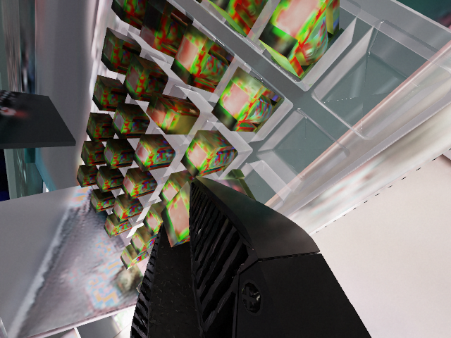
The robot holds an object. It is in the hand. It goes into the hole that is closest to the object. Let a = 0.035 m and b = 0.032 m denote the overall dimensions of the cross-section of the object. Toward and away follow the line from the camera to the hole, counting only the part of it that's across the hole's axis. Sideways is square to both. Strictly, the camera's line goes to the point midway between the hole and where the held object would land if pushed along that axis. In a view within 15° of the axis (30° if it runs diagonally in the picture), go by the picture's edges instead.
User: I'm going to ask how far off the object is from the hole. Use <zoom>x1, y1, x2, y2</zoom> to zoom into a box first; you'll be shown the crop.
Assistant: <zoom>140, 130, 310, 300</zoom>
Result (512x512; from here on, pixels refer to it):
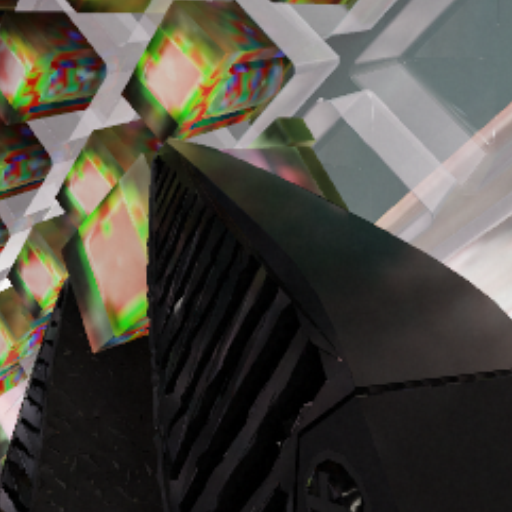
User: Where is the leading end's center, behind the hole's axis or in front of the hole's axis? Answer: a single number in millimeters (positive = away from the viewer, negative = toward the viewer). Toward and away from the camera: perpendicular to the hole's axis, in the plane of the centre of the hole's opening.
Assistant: 0
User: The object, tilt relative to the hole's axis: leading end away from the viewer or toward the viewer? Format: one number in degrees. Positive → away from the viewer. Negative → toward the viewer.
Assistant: -1
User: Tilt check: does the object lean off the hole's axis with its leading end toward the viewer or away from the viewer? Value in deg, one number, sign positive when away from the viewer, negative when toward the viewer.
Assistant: -1
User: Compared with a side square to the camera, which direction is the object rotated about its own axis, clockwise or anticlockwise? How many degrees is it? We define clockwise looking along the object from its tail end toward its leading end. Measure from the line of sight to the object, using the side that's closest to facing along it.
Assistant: 21 deg anticlockwise
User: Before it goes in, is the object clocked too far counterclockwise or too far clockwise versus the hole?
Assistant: clockwise
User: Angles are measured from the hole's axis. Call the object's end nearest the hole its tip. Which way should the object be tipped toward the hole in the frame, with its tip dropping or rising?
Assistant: rising
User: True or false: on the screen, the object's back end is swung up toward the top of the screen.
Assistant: True
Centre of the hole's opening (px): (324, 204)
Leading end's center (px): (307, 217)
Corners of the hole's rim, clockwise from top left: (321, 93), (440, 222), (327, 307), (232, 190)
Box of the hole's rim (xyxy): [232, 93, 440, 307]
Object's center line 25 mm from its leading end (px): (233, 233)
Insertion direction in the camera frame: [0.54, -0.17, 0.83]
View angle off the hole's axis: 32 deg
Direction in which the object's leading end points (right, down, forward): [0.67, 0.02, 0.74]
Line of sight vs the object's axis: 37 deg
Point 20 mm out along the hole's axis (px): (286, 232)
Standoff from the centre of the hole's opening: 11 mm
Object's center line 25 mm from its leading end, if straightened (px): (249, 259)
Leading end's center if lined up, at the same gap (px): (305, 218)
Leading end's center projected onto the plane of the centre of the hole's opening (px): (326, 204)
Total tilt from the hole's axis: 14 deg
